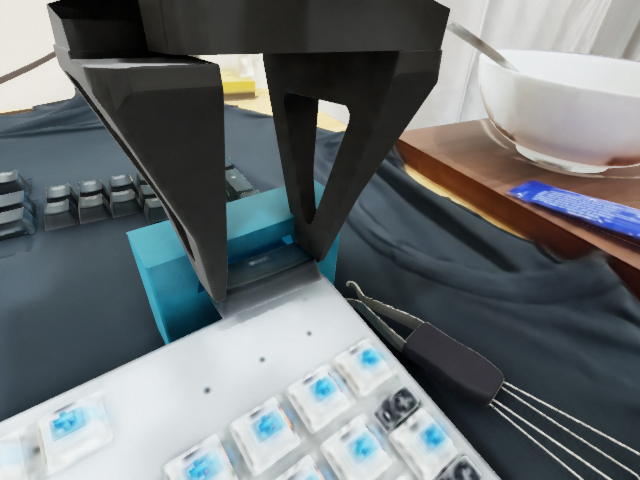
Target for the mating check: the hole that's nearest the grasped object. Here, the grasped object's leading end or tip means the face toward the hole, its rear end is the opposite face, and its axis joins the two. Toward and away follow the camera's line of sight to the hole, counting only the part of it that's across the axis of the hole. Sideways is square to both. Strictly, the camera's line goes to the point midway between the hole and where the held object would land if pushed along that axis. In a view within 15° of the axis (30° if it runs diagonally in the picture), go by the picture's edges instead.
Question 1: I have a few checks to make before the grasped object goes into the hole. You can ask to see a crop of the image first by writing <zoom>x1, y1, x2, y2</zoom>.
<zoom>150, 140, 370, 360</zoom>
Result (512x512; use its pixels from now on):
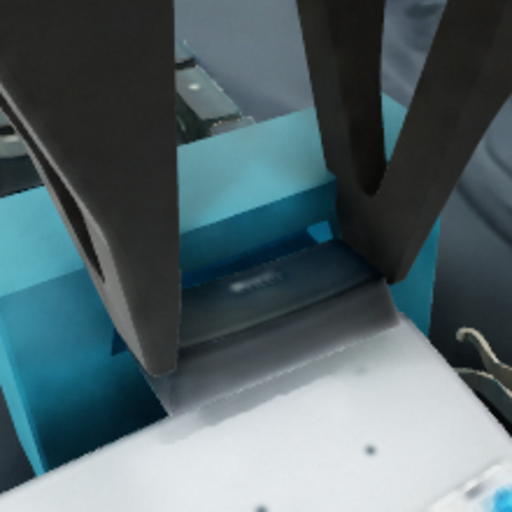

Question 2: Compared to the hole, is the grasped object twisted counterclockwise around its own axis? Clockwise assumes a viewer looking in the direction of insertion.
No

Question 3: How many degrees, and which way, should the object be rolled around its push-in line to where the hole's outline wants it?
3° counterclockwise.

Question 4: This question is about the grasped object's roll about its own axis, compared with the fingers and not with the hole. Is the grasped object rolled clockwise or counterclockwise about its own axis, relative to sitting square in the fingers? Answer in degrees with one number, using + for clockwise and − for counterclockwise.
1

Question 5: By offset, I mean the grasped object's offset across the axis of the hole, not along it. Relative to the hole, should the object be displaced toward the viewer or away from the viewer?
Toward the viewer

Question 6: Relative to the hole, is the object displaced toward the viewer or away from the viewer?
Away from the viewer

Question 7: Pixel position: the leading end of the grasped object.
(243, 283)

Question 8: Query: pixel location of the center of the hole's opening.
(232, 281)

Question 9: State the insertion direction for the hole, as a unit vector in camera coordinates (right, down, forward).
[-0.60, -0.50, 0.63]

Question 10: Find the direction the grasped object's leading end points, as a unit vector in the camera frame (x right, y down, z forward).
[-0.59, -0.49, 0.64]

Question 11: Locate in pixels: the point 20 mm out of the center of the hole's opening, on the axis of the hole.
(294, 352)

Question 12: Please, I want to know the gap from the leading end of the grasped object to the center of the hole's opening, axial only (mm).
1 mm

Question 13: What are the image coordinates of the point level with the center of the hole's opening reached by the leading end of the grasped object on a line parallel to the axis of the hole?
(240, 279)

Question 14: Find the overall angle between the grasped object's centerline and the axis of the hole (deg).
1°
